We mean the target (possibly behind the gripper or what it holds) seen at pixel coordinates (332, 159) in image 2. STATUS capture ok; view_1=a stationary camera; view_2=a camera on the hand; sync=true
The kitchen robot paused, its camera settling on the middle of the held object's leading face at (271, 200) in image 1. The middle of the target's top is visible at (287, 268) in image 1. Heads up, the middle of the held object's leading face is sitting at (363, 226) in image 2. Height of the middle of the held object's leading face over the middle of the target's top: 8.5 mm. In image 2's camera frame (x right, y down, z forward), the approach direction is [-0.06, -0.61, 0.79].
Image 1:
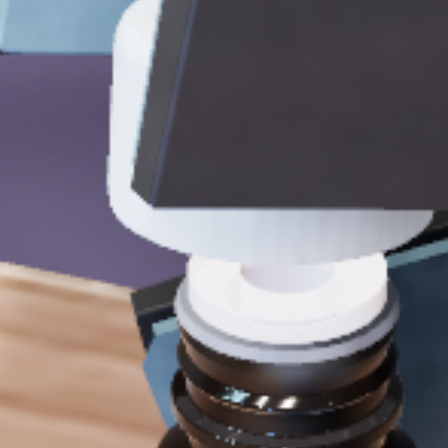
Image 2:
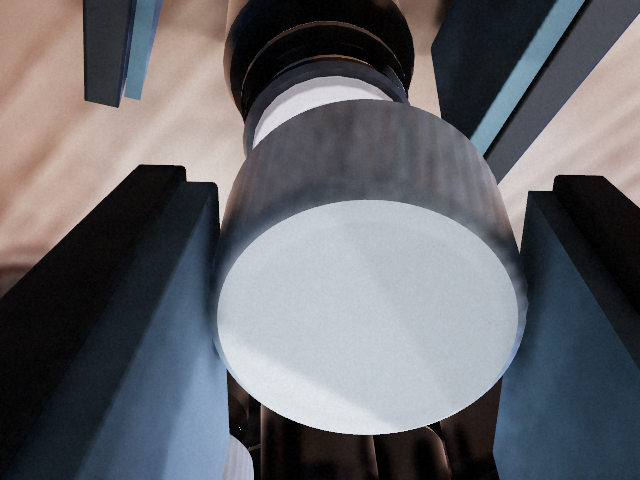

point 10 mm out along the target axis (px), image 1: (287, 165)
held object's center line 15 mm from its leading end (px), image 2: (366, 321)
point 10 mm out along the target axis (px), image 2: (340, 213)
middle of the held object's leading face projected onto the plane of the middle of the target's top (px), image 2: (354, 179)
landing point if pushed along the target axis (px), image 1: (271, 288)
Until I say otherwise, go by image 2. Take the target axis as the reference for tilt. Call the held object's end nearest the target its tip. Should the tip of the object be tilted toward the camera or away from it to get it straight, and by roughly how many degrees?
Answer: Toward the camera, 5.7°
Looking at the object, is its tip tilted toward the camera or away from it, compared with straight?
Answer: away
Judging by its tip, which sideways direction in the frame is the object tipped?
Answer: Right
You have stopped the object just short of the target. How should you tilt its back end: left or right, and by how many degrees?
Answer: Right, 4.6°
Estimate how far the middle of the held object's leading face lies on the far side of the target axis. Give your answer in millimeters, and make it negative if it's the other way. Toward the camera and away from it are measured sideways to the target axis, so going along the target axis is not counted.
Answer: 3
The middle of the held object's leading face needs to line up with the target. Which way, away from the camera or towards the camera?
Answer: towards
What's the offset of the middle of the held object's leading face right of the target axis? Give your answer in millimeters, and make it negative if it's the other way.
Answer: 2
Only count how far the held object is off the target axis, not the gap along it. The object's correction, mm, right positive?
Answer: -2 mm
